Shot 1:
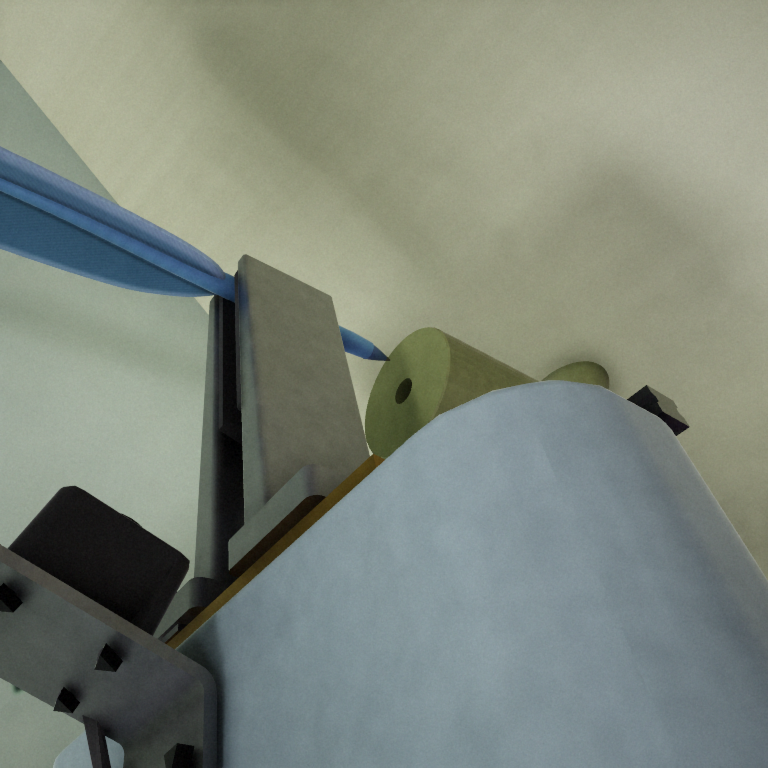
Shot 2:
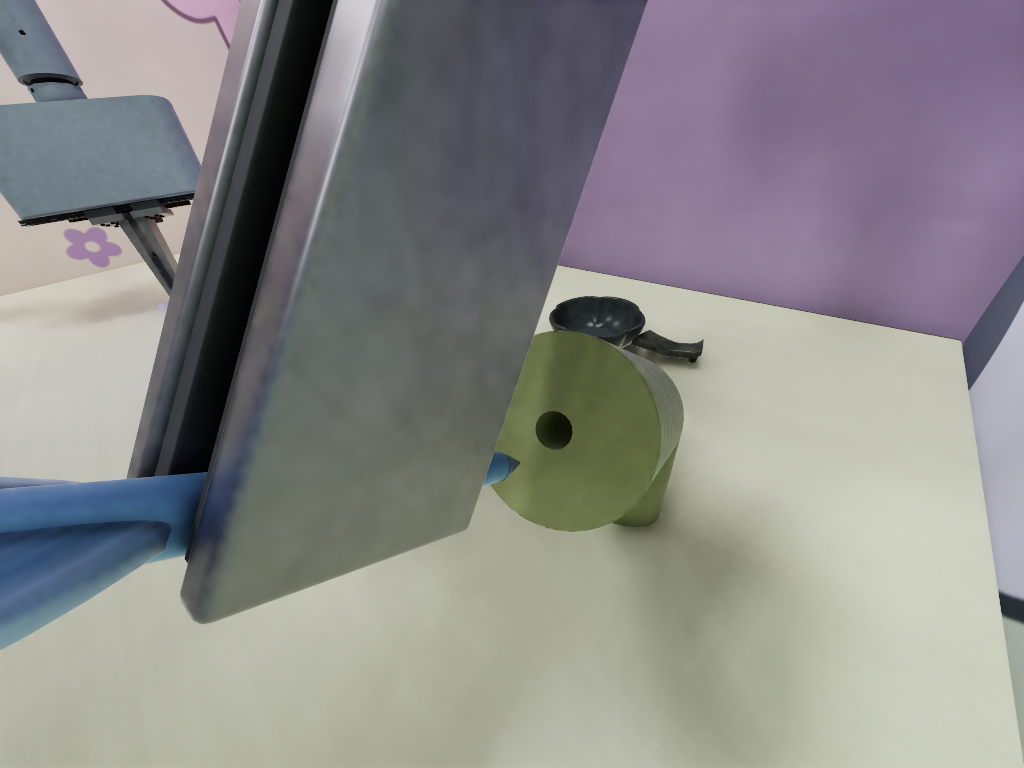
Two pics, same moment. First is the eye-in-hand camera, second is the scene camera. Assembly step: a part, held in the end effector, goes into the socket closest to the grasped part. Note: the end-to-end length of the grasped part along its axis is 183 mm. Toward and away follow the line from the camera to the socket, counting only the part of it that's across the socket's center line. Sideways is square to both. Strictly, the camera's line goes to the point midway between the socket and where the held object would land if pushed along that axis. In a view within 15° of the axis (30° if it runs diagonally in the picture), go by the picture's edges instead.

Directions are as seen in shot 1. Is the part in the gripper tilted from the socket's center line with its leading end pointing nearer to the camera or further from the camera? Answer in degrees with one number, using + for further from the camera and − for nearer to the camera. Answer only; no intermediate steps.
5
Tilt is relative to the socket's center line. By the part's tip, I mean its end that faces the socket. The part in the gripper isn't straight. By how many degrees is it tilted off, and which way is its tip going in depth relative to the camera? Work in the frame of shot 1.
5°, tip away from the camera
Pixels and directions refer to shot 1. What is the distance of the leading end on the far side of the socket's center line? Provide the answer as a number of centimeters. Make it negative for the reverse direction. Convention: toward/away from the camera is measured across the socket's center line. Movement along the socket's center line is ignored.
0.46
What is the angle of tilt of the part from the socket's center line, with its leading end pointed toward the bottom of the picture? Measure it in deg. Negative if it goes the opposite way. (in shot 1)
-1
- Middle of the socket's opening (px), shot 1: [403, 391]
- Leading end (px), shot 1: [389, 360]
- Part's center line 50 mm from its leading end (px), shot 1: [253, 300]
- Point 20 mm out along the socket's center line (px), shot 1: [351, 367]
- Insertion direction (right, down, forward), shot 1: [0.82, 0.37, 0.45]
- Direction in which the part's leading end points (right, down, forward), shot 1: [0.79, 0.32, 0.53]
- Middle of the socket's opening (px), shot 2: [553, 430]
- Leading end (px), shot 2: [519, 462]
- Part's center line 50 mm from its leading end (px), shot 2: [284, 502]
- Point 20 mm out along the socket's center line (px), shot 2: [510, 441]
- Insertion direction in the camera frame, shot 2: [0.49, 0.01, 0.87]
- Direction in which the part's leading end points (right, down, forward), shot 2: [0.49, 0.11, 0.86]
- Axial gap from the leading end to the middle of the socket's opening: 0.68 cm
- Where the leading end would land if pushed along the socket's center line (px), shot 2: [532, 457]
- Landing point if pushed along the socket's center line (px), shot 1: [406, 368]
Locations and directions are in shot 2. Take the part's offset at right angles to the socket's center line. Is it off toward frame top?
No
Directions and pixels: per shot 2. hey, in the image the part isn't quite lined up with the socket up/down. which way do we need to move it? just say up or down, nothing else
up
